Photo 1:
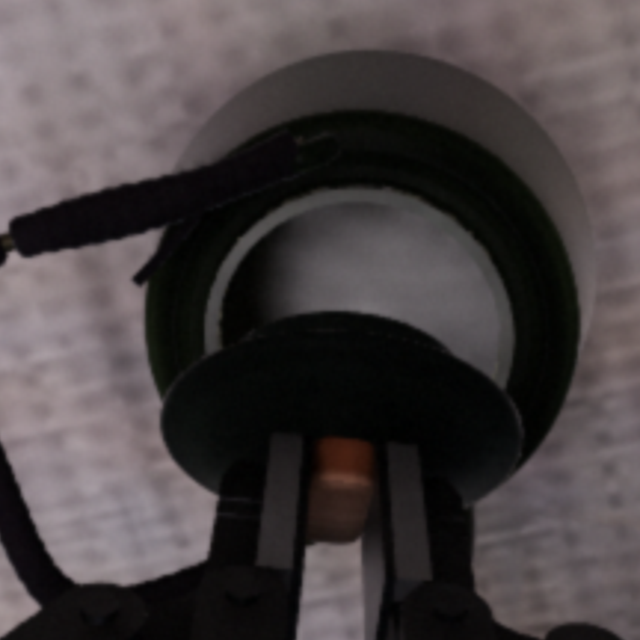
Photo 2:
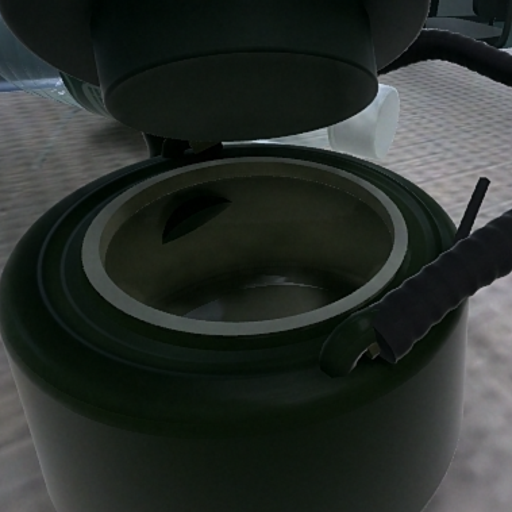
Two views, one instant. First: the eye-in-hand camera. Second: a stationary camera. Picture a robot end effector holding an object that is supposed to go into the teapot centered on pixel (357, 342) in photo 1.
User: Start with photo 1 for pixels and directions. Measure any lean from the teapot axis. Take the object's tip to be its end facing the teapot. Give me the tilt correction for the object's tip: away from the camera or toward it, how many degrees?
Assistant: Away from the camera, 36°
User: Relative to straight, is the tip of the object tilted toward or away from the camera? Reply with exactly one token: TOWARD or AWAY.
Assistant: TOWARD
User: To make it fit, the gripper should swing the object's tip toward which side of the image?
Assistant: Right
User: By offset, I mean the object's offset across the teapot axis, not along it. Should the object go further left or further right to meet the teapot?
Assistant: right
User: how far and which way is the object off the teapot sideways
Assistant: 1 mm left
